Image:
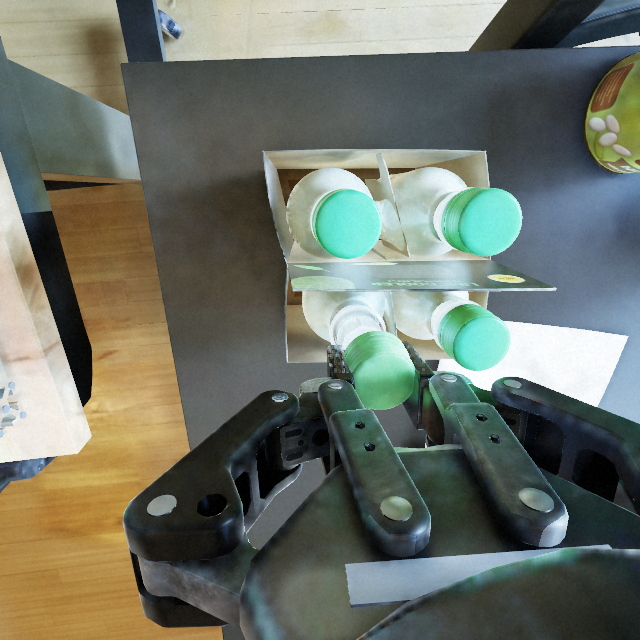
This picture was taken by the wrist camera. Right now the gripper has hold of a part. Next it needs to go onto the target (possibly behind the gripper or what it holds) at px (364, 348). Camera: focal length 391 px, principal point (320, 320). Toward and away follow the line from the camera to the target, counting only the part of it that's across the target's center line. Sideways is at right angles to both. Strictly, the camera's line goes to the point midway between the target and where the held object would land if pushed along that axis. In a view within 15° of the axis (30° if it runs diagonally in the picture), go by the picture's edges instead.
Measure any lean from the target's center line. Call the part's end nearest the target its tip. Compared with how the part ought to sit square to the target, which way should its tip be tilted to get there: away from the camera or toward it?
Away from the camera
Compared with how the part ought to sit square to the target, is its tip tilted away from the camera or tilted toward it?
Toward it
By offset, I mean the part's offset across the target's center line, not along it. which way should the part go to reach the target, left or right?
left
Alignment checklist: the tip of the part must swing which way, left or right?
left
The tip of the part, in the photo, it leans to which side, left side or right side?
right
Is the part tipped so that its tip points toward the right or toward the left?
Its tip points toward the right.
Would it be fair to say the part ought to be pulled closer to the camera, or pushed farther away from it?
pulled
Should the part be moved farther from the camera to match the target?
No
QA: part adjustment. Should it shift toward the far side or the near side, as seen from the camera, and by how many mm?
Near side, 3 mm
